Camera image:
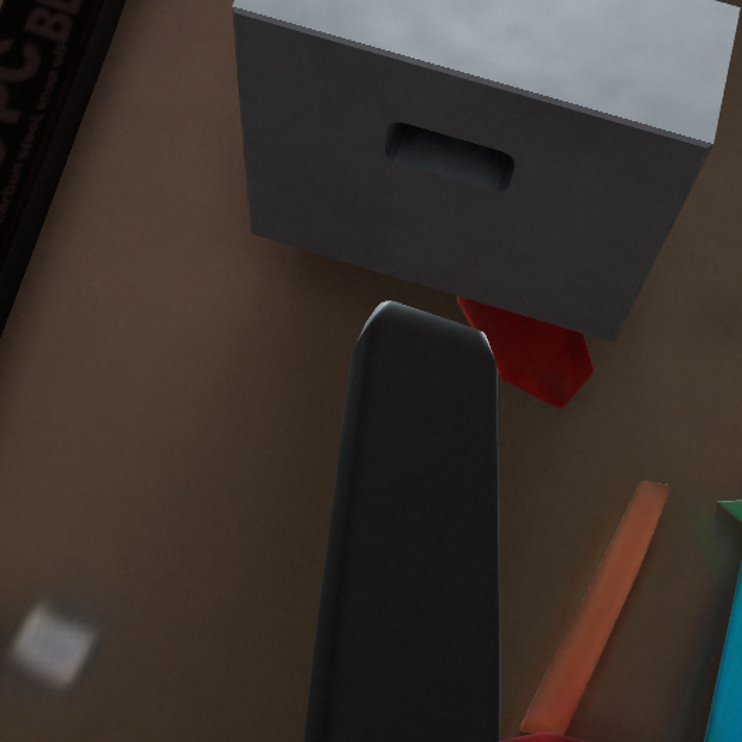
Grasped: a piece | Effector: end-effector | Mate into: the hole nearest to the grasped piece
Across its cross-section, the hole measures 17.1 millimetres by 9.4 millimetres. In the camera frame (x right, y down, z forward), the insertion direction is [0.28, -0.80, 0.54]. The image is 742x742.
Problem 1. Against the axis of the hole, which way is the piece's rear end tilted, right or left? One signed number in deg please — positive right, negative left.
11
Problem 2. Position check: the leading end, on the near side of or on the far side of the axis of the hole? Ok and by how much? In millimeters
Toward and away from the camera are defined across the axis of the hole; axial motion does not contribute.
Near side, 11.7 mm
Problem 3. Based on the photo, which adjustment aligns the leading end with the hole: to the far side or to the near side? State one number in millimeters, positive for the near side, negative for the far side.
-11.7
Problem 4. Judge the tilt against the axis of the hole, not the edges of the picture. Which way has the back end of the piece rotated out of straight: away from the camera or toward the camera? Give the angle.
Toward the camera, 15°
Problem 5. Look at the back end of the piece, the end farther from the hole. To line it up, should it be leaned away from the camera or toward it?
Away
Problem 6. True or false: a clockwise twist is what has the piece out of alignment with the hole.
True
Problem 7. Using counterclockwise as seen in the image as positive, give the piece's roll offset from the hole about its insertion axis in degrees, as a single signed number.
-18
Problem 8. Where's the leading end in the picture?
(426, 332)
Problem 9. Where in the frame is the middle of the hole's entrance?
(448, 157)
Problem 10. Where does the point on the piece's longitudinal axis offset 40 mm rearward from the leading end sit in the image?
(404, 701)
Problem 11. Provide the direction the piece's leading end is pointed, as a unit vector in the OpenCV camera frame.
[0.04, -0.68, 0.73]
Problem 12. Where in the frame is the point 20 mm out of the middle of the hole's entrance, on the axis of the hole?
(403, 287)
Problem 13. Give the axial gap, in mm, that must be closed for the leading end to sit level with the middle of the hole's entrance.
30.3 mm
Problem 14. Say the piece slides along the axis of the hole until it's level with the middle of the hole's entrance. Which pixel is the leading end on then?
(496, 116)
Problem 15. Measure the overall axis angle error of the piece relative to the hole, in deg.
19°
